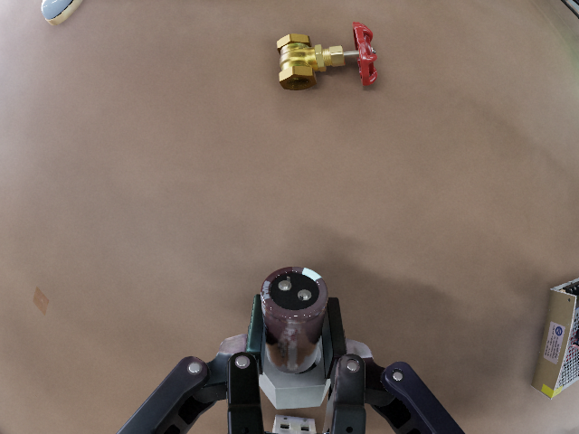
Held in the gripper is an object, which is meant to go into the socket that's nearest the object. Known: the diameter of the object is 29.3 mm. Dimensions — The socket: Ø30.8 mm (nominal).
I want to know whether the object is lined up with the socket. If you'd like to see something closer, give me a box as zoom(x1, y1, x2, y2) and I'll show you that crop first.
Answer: zoom(200, 254, 380, 434)
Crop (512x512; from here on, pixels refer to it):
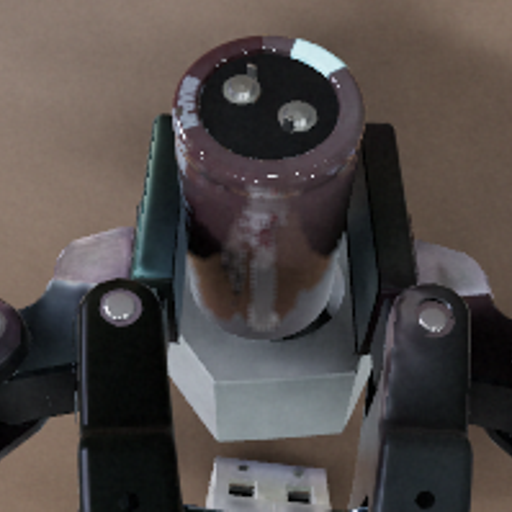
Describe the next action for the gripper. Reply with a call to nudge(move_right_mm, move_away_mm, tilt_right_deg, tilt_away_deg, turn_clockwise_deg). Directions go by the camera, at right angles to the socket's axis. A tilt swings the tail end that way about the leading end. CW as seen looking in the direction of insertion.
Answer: nudge(2.9, 5.7, -1, 8, 0)
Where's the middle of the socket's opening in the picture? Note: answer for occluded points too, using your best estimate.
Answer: x=274, y=283
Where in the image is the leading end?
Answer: x=261, y=279
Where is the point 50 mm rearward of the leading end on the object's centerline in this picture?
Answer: x=267, y=141
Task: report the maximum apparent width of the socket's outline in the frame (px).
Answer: 139 px
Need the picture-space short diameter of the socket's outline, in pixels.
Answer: 110 px
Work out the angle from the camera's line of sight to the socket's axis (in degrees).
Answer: 34.4°
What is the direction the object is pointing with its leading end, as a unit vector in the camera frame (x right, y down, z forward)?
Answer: [-0.01, 0.81, 0.59]
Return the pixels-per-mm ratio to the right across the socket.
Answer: 4.5
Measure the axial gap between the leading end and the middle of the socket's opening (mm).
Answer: 9.7 mm
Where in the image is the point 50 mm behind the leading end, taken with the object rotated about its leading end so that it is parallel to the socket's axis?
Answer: x=266, y=108
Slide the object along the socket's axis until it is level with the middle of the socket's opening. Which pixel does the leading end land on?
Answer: x=260, y=303
